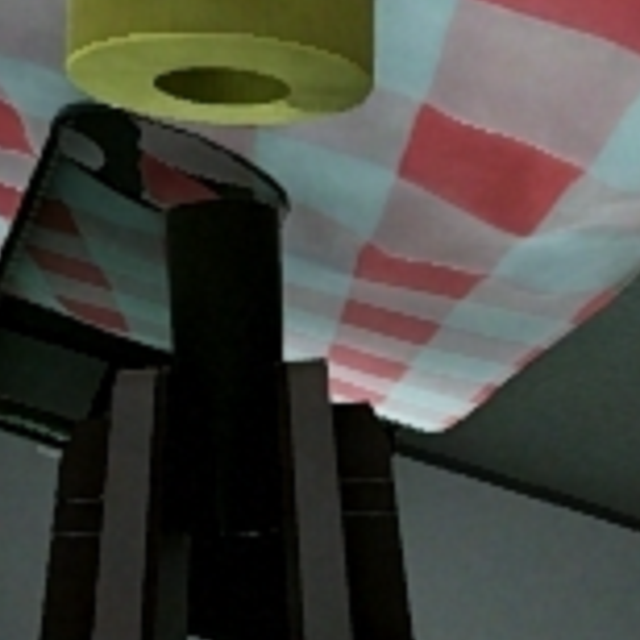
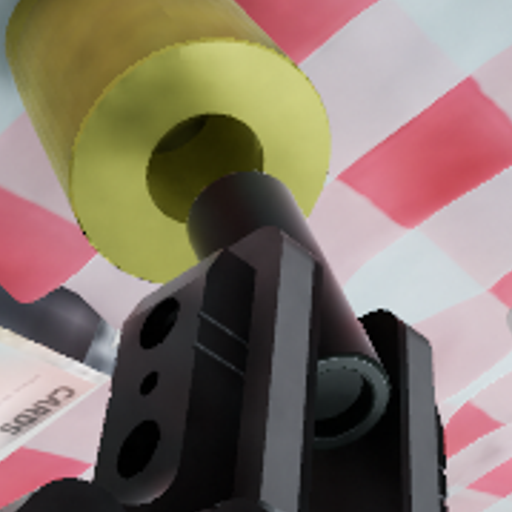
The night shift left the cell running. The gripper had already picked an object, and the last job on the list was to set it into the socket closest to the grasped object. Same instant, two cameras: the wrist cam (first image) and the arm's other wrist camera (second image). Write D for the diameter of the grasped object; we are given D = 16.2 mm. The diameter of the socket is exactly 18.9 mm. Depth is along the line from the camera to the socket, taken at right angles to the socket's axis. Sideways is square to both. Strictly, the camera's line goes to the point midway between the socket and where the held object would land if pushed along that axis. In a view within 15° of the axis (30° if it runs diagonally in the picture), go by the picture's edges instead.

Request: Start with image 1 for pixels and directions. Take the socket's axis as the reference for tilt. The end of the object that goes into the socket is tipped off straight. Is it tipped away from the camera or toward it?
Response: away

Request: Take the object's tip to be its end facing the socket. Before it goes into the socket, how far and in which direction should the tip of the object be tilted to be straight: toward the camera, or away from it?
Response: 3.6° toward the camera

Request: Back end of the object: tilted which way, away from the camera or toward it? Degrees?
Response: Toward the camera, 3.6°

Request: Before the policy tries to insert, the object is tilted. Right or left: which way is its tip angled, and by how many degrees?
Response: Left, 3.8 degrees
